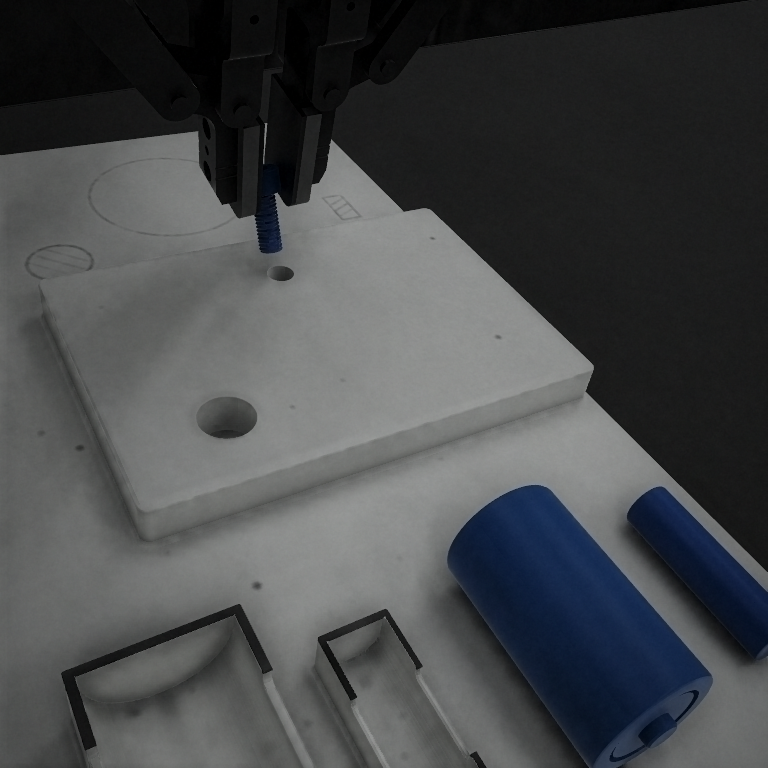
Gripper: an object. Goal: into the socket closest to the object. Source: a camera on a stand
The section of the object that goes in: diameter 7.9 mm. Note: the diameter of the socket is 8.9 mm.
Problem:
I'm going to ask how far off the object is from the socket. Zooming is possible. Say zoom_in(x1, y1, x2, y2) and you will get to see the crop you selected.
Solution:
zoom_in(200, 160, 350, 310)
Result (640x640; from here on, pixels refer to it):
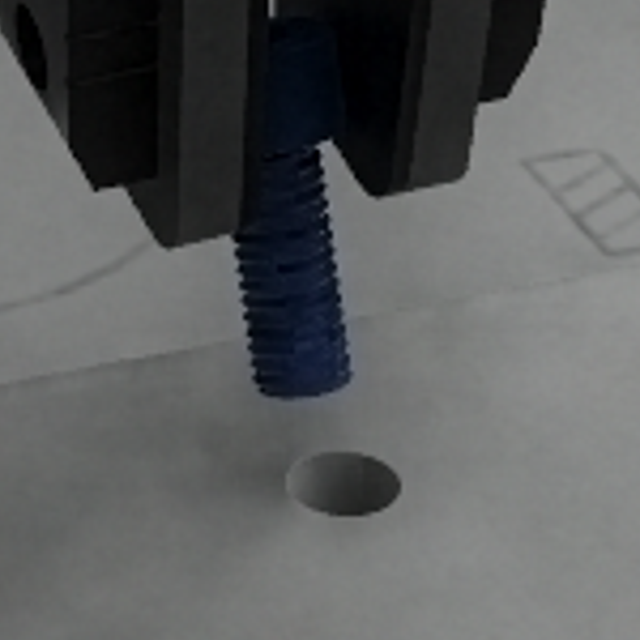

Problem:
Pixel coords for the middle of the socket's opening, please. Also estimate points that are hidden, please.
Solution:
(343, 482)

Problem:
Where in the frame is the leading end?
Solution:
(303, 383)

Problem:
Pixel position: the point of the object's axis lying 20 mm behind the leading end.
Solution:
(267, 135)

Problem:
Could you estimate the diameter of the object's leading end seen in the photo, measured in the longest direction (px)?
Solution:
100 px

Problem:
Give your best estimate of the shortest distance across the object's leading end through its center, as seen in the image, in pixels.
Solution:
30 px

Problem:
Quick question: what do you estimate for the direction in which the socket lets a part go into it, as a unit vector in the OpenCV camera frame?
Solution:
[-0.12, 0.74, 0.66]

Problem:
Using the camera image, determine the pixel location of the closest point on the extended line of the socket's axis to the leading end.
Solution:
(348, 400)

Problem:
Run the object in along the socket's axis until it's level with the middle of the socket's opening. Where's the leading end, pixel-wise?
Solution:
(299, 465)

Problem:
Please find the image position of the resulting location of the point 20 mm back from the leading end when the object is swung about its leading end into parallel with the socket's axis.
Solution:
(313, 161)

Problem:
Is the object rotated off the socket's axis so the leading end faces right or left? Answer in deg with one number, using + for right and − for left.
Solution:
+10

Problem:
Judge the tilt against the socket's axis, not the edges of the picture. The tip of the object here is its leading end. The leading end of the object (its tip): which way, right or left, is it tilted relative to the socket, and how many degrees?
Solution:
Right, 10°

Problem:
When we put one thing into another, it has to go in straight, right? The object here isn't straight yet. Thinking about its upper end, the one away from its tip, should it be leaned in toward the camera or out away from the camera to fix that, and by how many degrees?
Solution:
In toward the camera, 16 degrees.

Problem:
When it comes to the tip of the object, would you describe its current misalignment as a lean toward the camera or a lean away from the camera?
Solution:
Toward

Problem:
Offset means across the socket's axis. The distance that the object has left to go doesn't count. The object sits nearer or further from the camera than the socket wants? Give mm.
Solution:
Further, 2.0 mm.

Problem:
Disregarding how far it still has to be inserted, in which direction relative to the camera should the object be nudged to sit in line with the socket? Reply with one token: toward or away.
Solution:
toward
